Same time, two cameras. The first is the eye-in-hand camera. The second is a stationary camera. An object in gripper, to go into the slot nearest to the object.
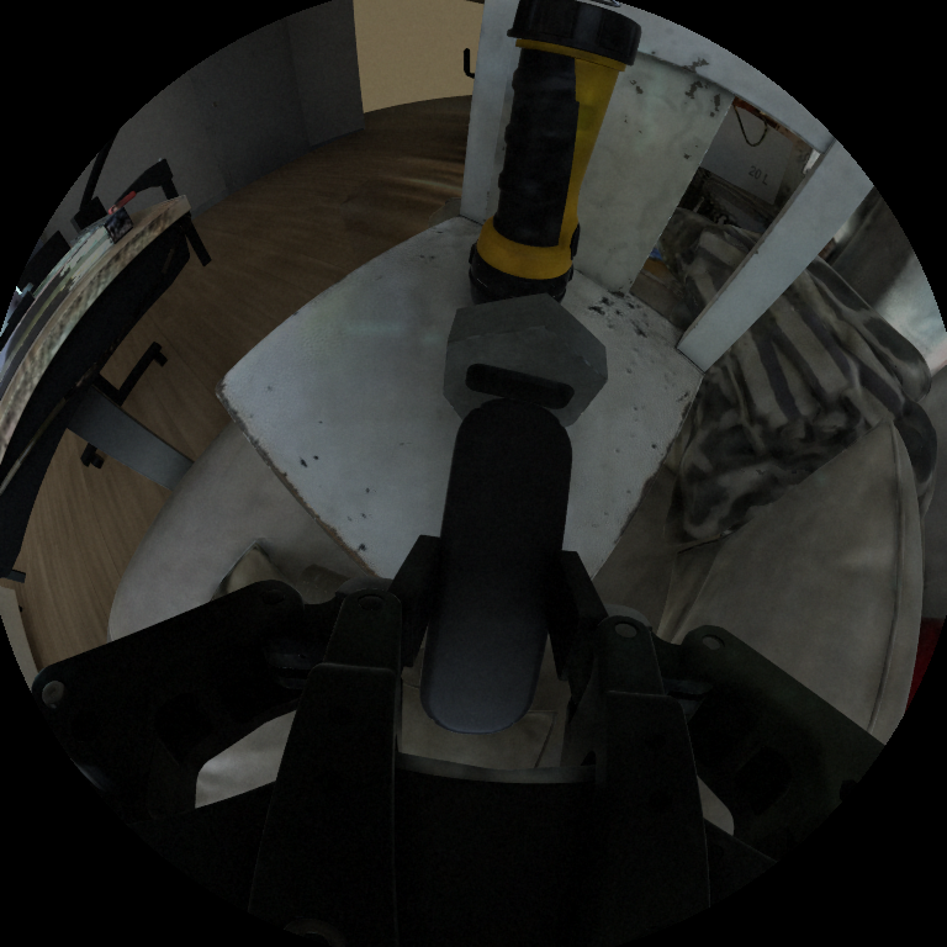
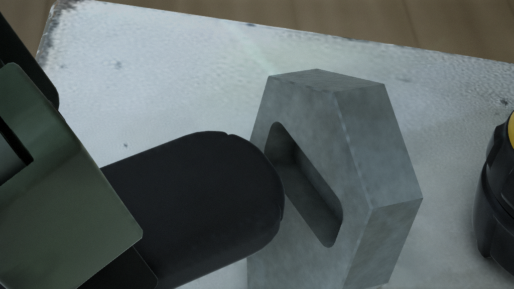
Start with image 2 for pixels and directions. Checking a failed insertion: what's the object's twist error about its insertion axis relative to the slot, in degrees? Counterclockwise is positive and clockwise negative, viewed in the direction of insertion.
-3°
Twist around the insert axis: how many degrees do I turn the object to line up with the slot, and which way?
3°, counterclockwise
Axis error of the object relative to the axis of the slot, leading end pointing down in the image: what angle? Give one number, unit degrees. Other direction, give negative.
-10
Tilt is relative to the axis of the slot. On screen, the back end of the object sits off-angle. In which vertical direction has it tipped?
Down
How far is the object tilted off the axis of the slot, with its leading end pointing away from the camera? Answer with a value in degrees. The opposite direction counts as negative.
-8
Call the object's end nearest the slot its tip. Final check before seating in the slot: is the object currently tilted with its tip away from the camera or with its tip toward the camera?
It is tilted with its tip 8° toward the camera.
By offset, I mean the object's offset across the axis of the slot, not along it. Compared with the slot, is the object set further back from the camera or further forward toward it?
Further forward
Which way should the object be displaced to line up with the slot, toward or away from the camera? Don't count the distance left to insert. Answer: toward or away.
away
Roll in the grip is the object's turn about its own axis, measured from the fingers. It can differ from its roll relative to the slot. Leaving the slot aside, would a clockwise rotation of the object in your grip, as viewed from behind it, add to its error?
Yes
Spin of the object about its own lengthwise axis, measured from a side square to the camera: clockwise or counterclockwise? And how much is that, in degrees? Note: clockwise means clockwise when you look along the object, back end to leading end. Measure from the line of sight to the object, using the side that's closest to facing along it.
counterclockwise, 35 deg
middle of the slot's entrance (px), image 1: x=519, y=387
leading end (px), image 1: x=519, y=403
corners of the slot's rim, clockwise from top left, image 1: x=468, y=361, x=578, y=387, x=562, y=411, x=463, y=388
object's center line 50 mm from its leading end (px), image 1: x=499, y=555
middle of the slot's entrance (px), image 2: x=301, y=183
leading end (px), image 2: x=270, y=172
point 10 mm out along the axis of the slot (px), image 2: x=270, y=189
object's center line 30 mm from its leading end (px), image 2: x=171, y=212
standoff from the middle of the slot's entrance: 11.5 mm
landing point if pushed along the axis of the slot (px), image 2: x=306, y=165
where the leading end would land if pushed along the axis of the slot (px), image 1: x=522, y=377
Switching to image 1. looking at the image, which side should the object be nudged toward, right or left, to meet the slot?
left
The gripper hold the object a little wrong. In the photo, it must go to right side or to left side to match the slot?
Left side
